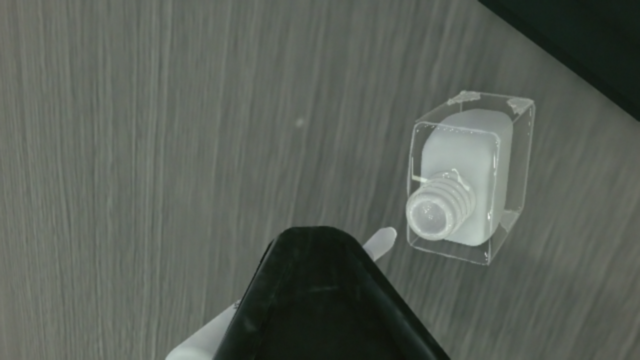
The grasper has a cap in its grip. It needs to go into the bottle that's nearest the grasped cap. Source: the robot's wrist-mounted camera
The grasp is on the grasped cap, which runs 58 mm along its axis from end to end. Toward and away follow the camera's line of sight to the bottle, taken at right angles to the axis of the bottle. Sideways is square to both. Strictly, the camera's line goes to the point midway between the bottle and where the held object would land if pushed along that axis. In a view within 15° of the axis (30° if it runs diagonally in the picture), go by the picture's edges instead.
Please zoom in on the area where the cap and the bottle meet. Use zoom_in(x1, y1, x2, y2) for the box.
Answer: zoom_in(350, 170, 490, 310)
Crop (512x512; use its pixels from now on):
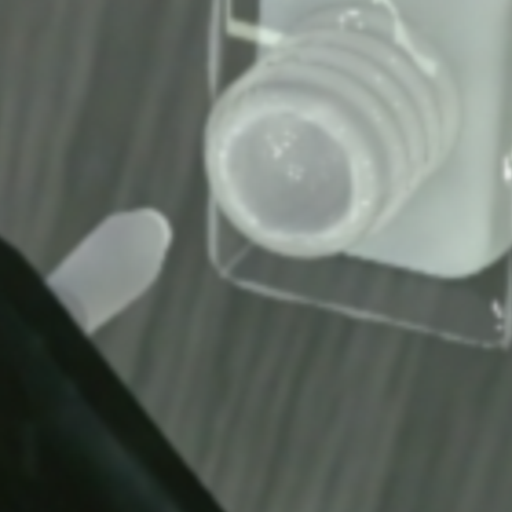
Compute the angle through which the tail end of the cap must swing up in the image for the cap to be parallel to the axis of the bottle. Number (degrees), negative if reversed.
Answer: -1.0
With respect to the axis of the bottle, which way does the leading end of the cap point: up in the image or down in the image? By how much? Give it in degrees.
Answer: down, 1.0 deg
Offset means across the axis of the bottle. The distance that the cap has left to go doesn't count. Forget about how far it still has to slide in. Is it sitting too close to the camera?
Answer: No
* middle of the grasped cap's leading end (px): (153, 229)
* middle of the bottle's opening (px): (287, 177)
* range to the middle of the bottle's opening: 13.6 cm
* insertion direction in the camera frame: [0.51, -0.34, 0.79]
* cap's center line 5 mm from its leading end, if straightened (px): (114, 267)
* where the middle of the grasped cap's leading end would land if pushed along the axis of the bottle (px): (205, 179)
